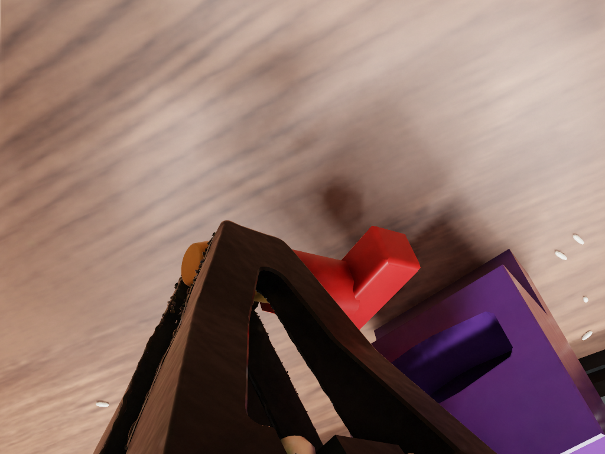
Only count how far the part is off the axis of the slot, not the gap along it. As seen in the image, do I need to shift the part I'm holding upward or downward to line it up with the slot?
downward

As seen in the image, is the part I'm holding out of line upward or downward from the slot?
upward

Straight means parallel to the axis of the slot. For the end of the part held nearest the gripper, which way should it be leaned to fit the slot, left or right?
right

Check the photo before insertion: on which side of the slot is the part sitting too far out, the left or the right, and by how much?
The left, 8.6 mm

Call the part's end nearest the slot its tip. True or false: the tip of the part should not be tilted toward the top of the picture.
True

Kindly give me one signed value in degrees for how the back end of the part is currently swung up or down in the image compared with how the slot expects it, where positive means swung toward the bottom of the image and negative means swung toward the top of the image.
+6°
